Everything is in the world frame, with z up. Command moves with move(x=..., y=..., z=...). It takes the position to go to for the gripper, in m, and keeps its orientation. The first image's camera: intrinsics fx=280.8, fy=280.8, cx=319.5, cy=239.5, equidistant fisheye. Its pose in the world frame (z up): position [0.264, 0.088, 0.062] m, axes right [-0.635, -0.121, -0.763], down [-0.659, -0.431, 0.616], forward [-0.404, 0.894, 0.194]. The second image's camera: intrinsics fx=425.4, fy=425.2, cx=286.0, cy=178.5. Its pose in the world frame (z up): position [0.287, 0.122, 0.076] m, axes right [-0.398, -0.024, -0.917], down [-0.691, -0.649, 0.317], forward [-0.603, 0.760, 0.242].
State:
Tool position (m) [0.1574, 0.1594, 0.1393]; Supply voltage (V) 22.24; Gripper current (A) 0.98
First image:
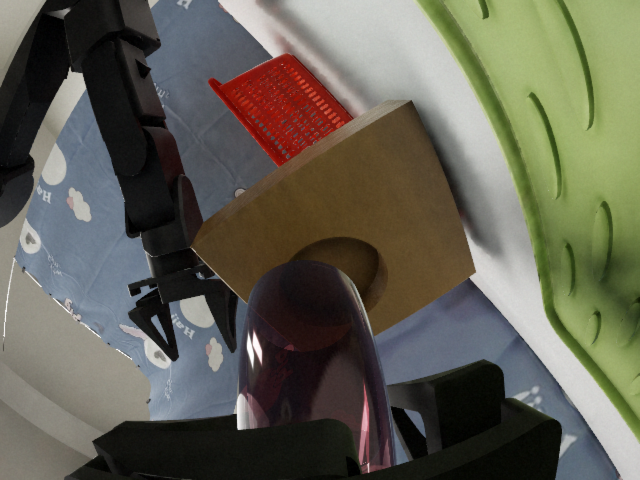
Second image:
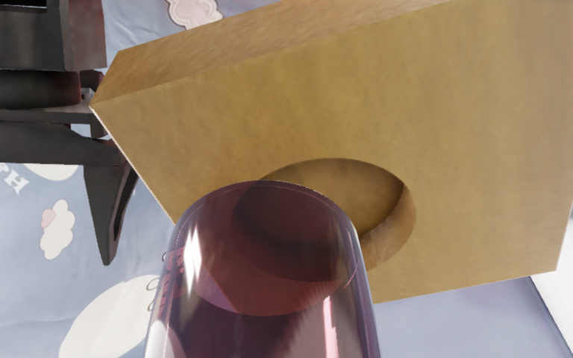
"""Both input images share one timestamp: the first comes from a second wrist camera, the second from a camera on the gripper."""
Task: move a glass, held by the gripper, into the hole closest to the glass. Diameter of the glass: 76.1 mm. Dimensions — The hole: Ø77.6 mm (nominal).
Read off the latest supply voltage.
22.24 V
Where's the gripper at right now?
[0.1574, 0.1594, 0.1393]
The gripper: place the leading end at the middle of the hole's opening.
move(x=0.1510, y=0.1715, z=0.1156)
